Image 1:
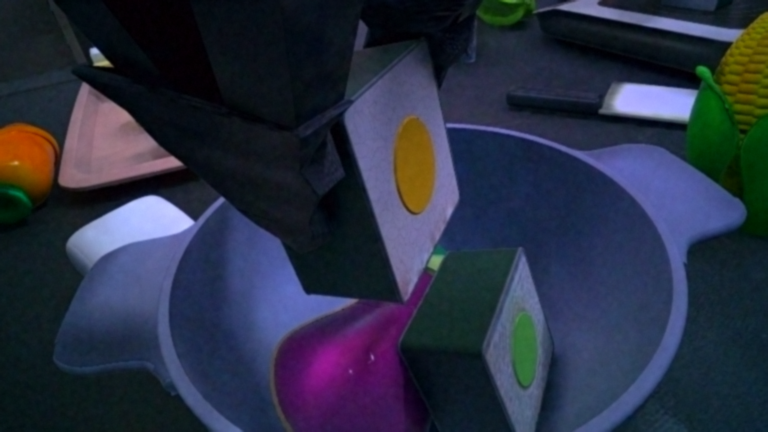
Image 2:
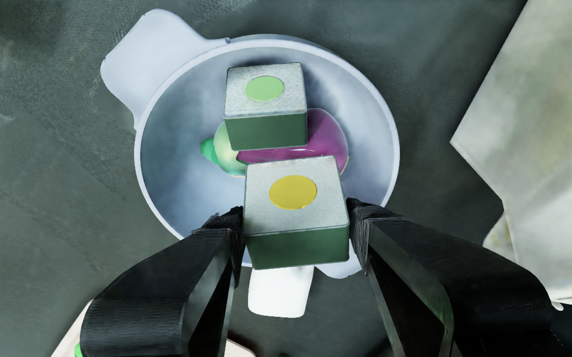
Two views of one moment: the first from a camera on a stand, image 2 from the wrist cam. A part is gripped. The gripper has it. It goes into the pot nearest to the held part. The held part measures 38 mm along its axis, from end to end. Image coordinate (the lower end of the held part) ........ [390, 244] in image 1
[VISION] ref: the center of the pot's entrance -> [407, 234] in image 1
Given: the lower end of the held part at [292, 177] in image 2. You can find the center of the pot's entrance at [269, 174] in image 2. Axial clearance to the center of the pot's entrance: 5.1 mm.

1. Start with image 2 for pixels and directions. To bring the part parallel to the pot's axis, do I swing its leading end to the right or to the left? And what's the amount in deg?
0°
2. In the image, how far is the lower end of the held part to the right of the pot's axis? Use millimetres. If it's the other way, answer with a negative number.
+10.2
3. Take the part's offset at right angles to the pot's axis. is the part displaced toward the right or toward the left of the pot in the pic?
toward the right
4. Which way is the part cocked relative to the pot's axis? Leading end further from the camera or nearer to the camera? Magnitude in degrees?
Nearer, 11°
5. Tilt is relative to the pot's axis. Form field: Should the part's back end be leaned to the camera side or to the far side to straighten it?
The back end should be leaned 11° to the camera side.
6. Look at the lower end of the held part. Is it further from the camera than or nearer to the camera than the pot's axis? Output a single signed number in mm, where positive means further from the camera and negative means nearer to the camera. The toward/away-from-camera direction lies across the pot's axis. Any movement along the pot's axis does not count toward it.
-1.1
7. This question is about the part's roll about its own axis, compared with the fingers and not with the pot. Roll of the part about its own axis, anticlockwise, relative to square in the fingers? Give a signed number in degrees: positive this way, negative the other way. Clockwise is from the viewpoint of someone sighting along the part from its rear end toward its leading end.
+5
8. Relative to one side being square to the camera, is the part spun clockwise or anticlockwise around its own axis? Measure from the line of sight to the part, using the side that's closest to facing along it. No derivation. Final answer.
Anticlockwise
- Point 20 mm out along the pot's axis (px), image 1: [401, 162]
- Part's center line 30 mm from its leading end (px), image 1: [350, 116]
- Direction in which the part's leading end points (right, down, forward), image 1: [0.26, 0.83, 0.50]
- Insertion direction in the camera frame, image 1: [0.10, 0.80, 0.59]
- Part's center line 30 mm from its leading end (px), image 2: [297, 232]
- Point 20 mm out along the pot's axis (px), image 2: [269, 201]
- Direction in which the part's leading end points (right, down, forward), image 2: [-0.04, -0.68, 0.73]
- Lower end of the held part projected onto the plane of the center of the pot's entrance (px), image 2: [292, 171]
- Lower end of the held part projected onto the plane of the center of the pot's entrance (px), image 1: [393, 262]
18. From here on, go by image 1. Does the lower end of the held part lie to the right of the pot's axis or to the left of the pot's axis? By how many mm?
Left, 4.1 mm
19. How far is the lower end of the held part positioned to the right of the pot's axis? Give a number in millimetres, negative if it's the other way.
-4.1
